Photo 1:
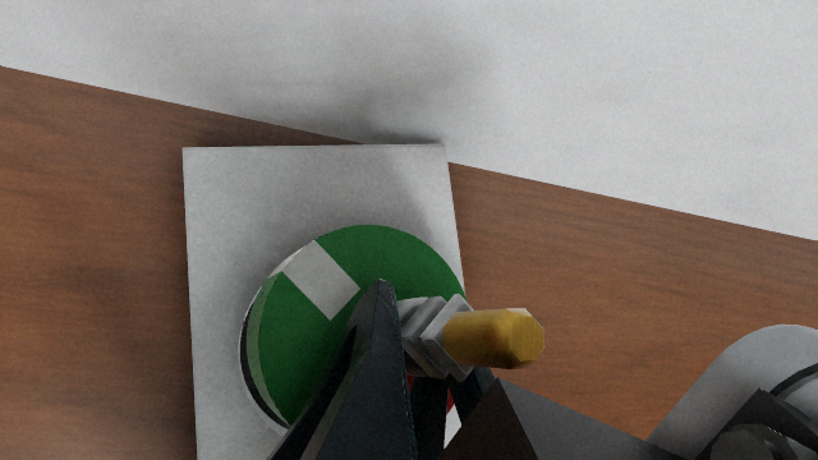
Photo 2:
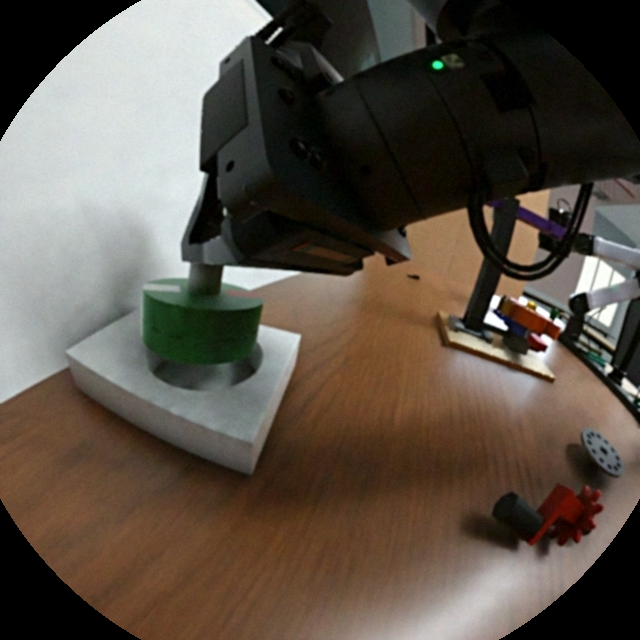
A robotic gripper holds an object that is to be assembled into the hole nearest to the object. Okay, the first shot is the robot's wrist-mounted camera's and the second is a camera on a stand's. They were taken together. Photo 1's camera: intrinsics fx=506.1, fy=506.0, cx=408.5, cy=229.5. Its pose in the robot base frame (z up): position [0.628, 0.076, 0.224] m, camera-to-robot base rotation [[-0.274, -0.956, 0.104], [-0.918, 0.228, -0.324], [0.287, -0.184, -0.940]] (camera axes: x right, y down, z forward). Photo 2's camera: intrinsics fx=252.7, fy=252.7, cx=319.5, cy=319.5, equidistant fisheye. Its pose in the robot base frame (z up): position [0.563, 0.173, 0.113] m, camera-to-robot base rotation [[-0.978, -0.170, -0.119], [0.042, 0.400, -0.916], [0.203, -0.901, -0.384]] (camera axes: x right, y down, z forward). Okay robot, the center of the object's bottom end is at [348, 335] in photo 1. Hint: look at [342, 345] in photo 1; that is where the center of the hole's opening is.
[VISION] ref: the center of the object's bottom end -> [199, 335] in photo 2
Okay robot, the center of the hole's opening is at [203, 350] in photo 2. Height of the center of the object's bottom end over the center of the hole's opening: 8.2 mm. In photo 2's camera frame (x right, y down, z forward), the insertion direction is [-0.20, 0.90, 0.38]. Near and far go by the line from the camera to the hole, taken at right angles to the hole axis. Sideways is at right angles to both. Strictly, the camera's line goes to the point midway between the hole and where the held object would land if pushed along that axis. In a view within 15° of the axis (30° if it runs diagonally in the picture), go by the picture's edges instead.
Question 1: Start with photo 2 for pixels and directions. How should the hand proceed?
Swing the object's tail end 5° to the left and 6° nearer to the camera, pivoting on its leading end. Shift the object 2.7 mm to the right and 3.1 mm nearer to the camera. Then push it straight in.
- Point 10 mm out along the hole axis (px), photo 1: [347, 346]
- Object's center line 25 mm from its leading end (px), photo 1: [372, 335]
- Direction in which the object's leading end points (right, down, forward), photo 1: [-0.41, 0.18, 0.89]
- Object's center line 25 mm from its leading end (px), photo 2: [202, 295]
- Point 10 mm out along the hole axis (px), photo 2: [203, 335]
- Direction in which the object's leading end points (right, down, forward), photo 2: [-0.23, 0.94, 0.26]
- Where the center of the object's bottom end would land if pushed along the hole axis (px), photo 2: [199, 347]
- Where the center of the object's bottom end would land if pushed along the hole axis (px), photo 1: [344, 335]
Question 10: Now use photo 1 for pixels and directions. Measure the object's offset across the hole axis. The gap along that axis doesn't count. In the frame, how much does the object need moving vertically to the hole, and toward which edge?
4.0 mm, toward the bottom edge
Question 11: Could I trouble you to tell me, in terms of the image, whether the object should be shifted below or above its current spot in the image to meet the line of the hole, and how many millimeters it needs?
Below, 4.0 mm
